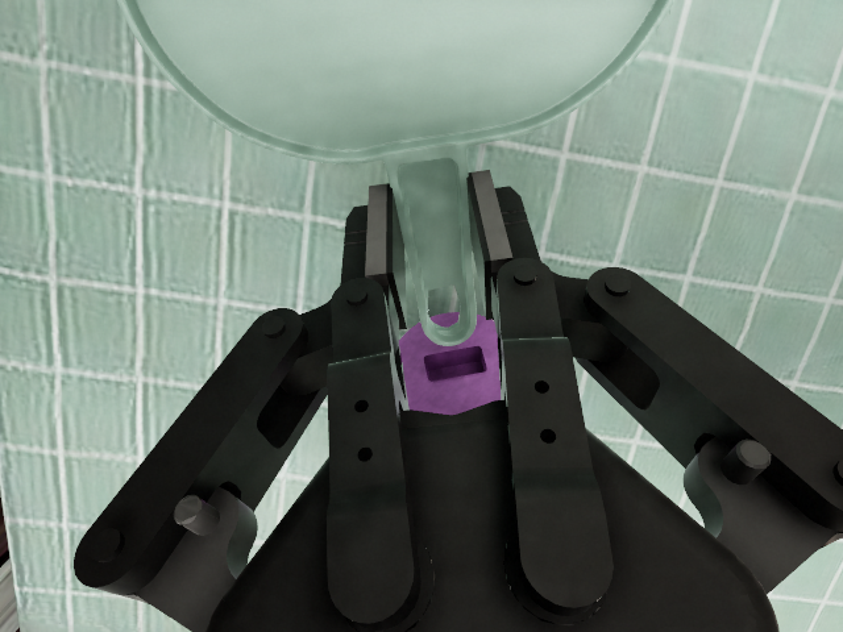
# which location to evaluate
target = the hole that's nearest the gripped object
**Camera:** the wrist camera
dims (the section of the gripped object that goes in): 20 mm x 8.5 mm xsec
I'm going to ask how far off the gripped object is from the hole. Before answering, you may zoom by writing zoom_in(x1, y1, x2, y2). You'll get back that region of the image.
zoom_in(340, 170, 580, 410)
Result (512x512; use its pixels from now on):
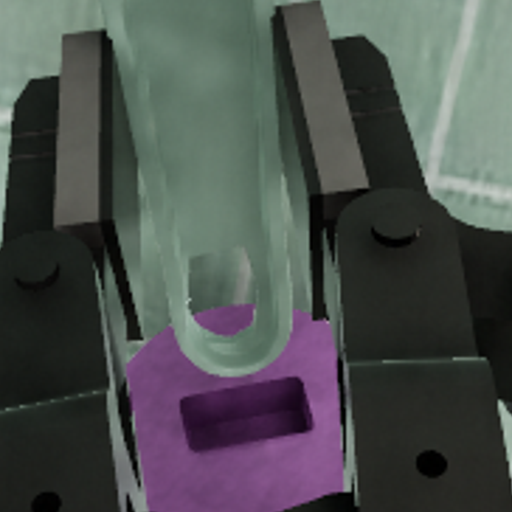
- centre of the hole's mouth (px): [245, 413]
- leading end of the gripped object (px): [237, 362]
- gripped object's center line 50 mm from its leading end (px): [205, 138]
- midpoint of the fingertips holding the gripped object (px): [201, 105]
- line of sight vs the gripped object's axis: 40.6°
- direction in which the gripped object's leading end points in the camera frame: [0.14, 0.68, 0.72]
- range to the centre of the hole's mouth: 20.2 cm
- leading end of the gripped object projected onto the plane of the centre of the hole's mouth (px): [244, 413]
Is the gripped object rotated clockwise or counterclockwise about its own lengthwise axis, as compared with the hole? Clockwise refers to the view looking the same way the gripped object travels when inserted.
clockwise
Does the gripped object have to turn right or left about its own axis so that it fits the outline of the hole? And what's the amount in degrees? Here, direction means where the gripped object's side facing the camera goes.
right, 4.7°
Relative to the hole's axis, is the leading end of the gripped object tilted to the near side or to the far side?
near side
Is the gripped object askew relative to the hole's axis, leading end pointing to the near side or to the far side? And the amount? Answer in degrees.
near side, 4.2°
